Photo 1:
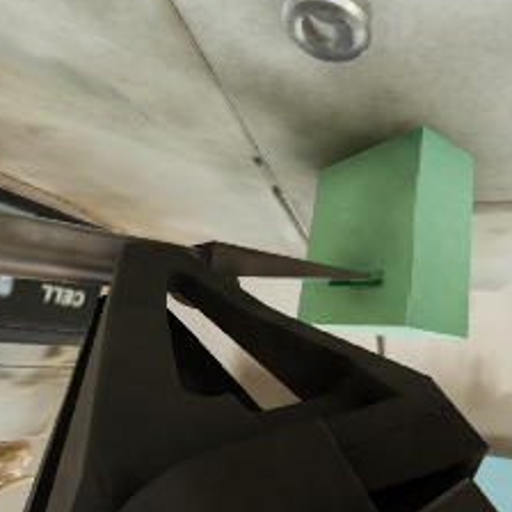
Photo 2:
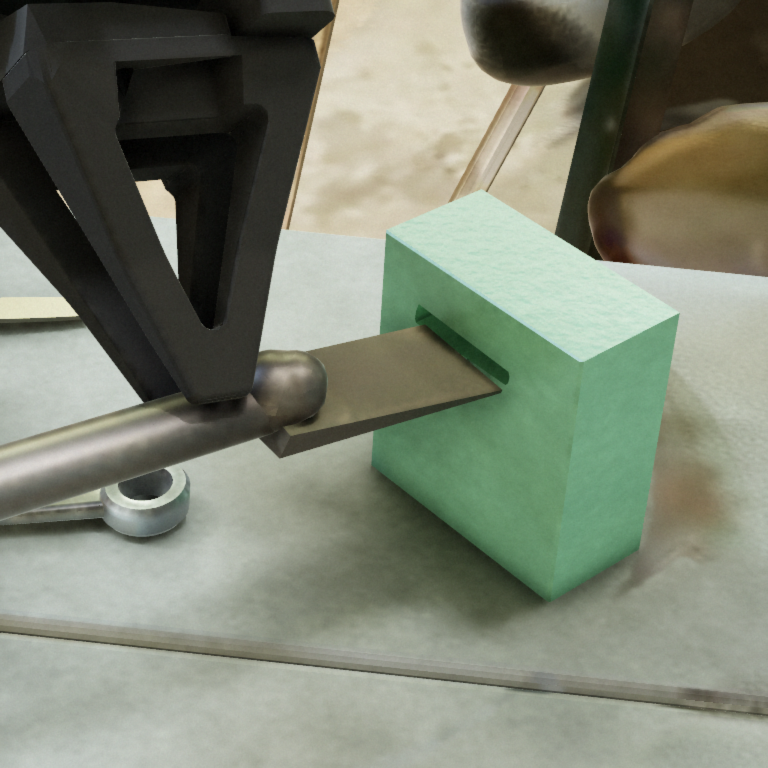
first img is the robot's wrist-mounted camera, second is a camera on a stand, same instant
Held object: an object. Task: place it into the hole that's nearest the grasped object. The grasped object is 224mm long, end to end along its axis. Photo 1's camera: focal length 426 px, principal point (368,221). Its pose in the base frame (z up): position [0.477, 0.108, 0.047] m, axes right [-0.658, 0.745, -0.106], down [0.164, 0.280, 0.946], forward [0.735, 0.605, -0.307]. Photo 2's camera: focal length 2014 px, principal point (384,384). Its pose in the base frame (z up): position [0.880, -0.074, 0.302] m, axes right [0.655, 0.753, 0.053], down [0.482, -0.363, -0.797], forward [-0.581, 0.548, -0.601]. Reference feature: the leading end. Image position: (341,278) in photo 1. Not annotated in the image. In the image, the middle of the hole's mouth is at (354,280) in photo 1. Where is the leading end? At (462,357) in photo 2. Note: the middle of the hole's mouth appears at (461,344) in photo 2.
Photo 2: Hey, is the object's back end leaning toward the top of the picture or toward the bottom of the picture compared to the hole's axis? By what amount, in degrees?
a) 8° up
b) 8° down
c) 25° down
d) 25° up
a
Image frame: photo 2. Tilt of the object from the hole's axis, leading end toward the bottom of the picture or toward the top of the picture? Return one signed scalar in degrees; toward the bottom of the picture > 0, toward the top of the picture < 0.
8
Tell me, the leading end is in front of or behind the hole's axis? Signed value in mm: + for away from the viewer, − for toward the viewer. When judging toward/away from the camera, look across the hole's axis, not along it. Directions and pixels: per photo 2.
-2
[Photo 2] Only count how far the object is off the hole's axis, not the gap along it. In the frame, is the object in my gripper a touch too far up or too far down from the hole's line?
down
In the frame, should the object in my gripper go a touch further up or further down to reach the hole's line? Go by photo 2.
up
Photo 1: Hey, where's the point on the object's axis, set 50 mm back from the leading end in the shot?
(221,261)
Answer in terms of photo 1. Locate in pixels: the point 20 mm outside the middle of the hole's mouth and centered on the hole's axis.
(311,269)
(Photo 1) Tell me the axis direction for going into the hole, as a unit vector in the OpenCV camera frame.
[0.75, 0.28, 0.61]
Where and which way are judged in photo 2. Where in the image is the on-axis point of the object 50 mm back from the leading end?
(289,408)
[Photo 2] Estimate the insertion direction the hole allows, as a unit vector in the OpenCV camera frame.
[0.75, -0.36, 0.55]
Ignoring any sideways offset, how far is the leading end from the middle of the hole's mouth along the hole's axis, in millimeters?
3 mm
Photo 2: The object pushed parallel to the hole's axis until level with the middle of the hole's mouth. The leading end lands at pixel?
(472,353)
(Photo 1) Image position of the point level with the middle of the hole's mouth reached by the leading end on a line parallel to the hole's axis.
(348,280)
